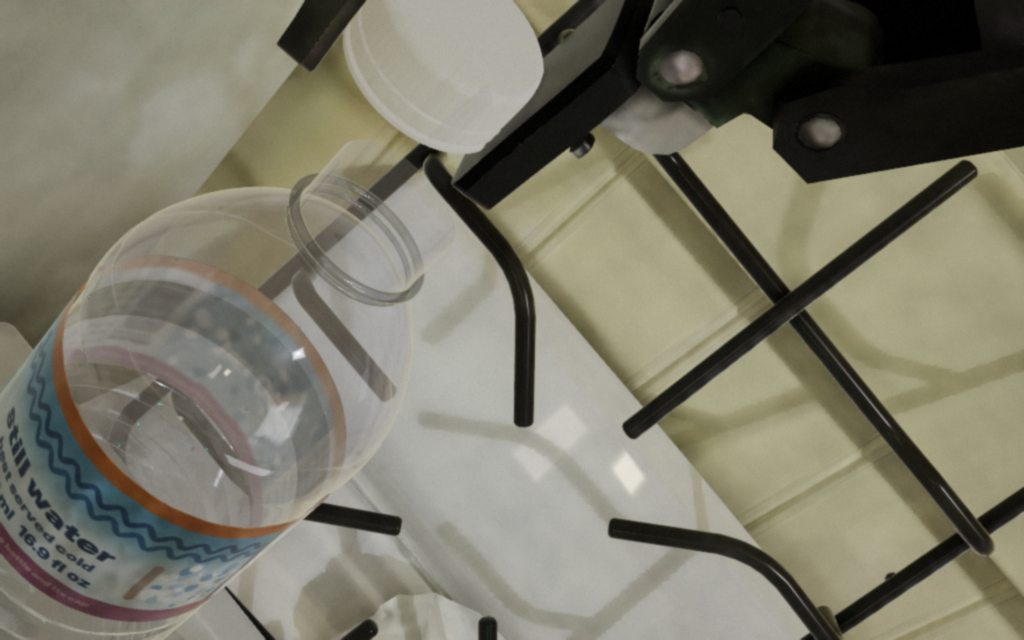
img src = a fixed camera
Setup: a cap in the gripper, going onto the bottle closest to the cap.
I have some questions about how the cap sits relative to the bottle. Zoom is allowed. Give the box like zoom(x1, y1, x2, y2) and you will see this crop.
zoom(70, 10, 570, 510)
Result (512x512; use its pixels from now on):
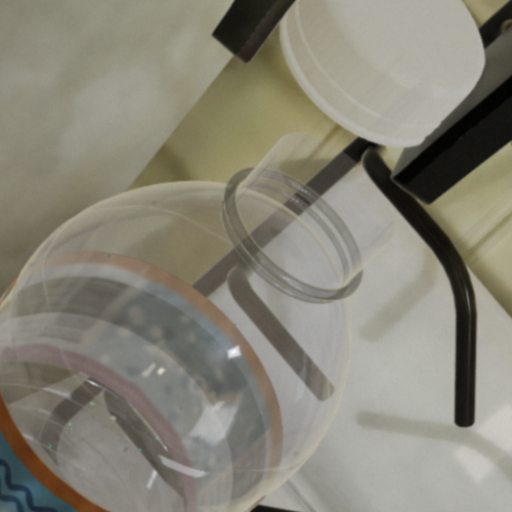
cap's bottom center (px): (365, 68)
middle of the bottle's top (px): (299, 229)
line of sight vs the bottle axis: 59°
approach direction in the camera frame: [-0.67, 0.58, 0.47]
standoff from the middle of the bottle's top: 30.8 mm
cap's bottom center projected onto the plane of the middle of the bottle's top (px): (249, 198)
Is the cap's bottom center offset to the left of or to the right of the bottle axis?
left
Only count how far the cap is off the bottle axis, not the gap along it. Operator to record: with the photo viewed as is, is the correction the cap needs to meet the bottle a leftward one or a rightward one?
Rightward
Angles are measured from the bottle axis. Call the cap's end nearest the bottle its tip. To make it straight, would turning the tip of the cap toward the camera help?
Yes
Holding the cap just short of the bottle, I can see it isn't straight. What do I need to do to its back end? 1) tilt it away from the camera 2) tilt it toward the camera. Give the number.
1
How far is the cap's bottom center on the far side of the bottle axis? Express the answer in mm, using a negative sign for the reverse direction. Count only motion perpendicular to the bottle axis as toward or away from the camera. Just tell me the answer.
-3.4
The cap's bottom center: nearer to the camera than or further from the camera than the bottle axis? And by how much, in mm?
3.4 mm nearer
